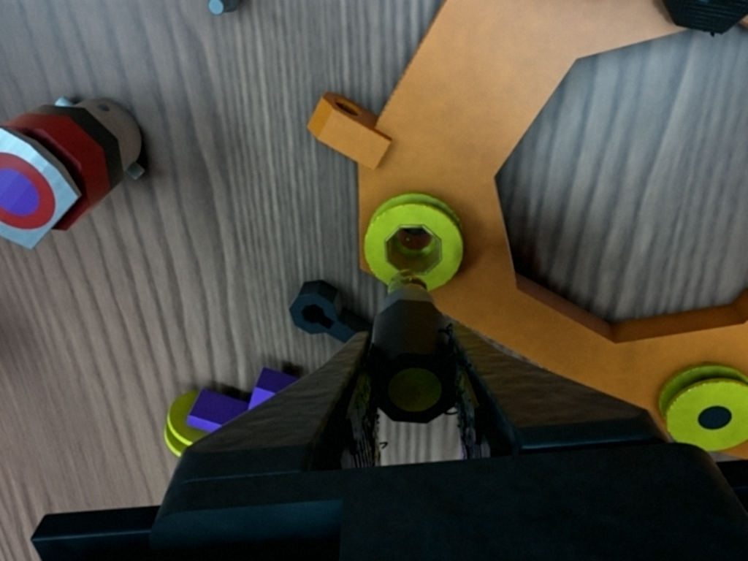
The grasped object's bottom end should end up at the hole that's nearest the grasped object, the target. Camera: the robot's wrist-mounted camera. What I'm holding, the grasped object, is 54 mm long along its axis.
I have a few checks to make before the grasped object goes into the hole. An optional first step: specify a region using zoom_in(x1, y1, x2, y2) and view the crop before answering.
zoom_in(310, 150, 520, 360)
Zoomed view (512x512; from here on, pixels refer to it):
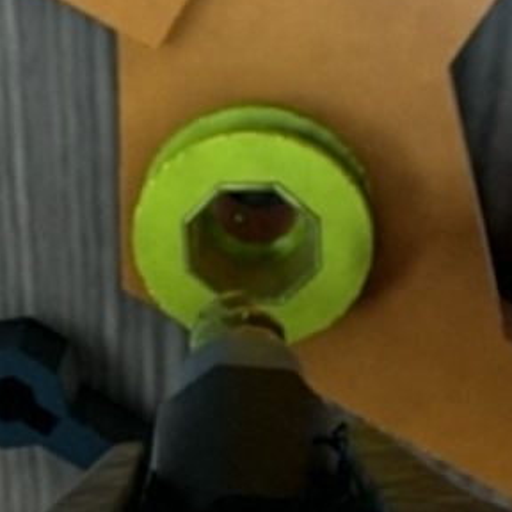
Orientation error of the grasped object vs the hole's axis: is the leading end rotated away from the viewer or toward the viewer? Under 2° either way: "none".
Away
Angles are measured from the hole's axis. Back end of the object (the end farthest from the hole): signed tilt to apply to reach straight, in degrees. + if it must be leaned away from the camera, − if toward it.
3°
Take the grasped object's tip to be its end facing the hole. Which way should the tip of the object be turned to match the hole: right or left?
Right
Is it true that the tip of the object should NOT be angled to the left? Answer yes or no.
yes
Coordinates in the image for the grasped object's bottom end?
[237, 329]
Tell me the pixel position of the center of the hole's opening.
[251, 246]
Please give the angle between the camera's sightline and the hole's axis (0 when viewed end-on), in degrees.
28°
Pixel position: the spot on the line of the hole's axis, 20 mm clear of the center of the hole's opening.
[240, 316]
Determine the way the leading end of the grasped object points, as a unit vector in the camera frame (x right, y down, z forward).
[0.01, -0.46, 0.89]
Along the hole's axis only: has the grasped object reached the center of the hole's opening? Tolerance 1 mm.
No
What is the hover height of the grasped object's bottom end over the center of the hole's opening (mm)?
23.3 mm
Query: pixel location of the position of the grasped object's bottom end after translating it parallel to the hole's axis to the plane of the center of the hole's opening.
[250, 246]
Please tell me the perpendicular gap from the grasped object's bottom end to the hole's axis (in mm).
0.2 mm
